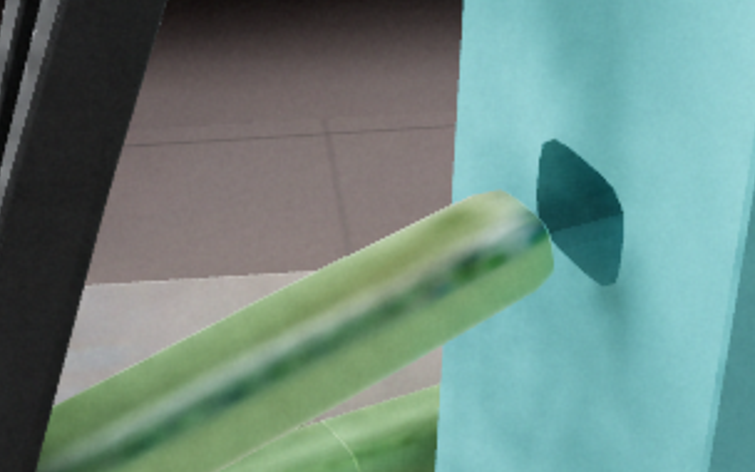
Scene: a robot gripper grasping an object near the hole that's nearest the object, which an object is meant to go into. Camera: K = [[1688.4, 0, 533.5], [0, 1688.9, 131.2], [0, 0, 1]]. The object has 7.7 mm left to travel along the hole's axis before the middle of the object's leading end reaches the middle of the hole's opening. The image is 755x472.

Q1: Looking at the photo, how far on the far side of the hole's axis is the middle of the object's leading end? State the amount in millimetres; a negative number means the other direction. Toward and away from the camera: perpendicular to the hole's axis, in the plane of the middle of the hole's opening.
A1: -1
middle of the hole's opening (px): (578, 212)
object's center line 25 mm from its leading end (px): (349, 324)
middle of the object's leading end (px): (531, 227)
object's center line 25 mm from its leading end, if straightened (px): (341, 277)

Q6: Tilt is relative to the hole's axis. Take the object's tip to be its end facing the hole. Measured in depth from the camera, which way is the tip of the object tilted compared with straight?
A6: Toward the camera

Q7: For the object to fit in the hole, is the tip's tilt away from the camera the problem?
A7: No
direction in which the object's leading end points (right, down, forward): [0.83, -0.42, 0.37]
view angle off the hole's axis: 60 degrees

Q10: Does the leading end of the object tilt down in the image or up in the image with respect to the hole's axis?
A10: up

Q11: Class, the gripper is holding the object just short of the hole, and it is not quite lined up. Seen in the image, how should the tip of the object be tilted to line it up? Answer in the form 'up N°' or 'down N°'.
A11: down 12°
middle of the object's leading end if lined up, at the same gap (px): (525, 226)
